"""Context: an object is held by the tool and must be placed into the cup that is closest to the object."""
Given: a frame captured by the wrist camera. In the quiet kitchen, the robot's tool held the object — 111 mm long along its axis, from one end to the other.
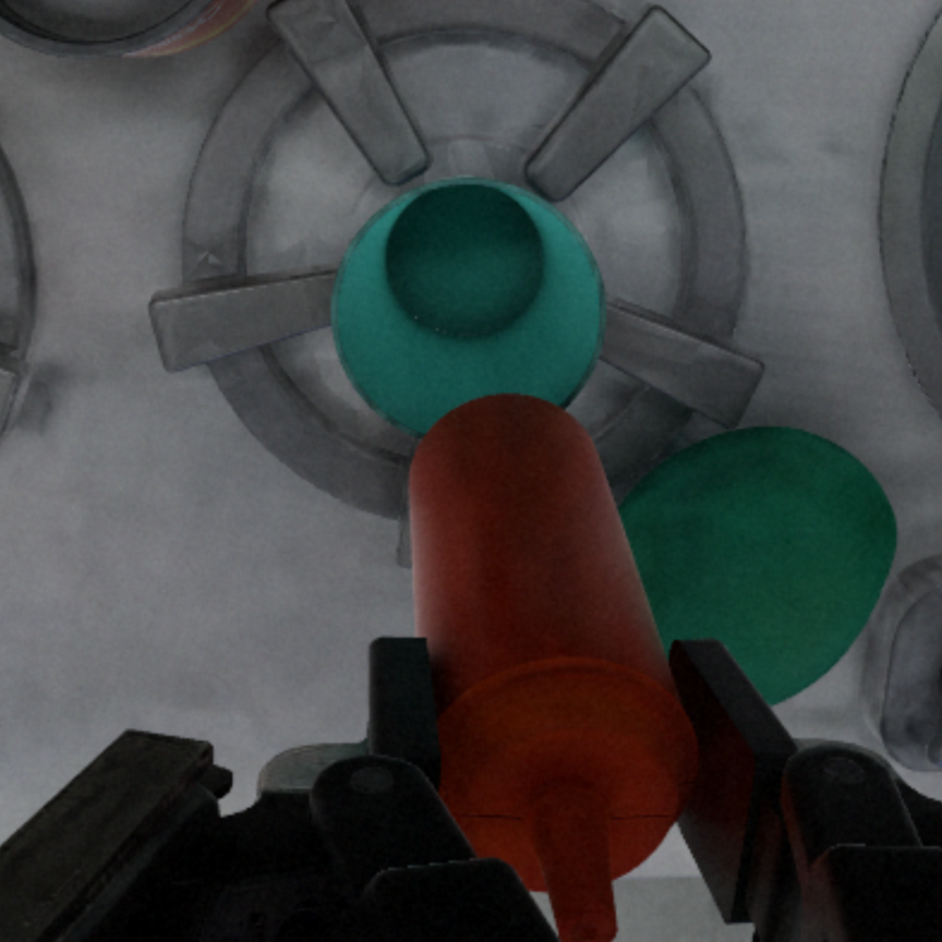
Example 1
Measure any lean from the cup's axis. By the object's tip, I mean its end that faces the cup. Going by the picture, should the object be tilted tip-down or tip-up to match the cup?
tip-down
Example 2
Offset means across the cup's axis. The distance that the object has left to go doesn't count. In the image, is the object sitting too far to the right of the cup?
Yes
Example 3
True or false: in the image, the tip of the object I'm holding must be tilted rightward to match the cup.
True
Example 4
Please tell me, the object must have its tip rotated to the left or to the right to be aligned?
To the right.
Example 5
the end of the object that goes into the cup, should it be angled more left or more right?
right
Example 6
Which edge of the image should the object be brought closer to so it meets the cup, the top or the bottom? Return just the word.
top
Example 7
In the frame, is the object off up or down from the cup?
down
